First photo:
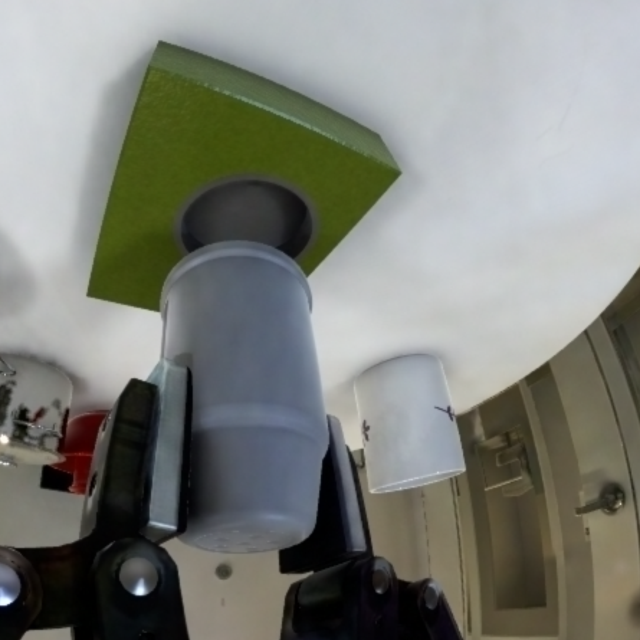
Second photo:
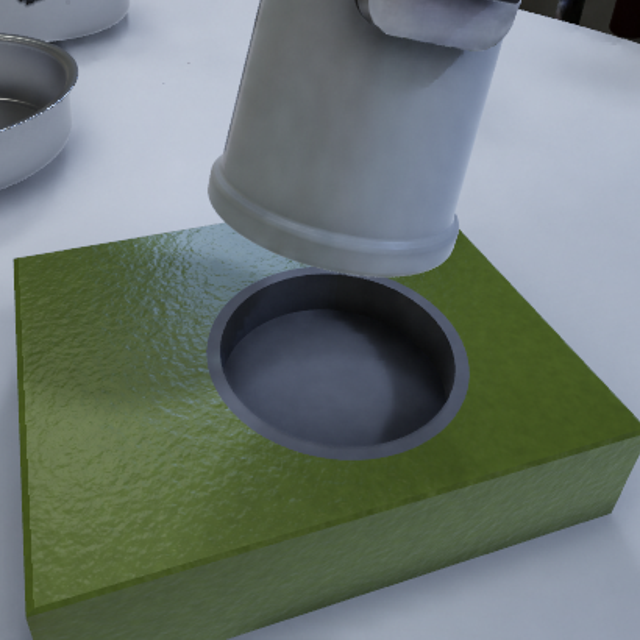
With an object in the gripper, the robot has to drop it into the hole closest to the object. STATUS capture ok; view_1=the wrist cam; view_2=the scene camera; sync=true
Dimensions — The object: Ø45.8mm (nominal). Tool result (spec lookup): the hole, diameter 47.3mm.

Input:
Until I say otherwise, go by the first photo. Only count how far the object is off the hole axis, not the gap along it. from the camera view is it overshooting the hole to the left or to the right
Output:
to the left
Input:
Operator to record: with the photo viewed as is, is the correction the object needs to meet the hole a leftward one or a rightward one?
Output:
Rightward
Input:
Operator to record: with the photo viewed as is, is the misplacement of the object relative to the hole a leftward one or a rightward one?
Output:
Leftward
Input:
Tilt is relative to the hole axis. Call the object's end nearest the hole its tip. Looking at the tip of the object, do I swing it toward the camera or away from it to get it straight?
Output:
Toward
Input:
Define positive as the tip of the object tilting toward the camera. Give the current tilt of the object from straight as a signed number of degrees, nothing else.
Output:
-14.3
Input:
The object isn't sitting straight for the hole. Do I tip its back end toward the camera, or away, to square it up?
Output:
Away
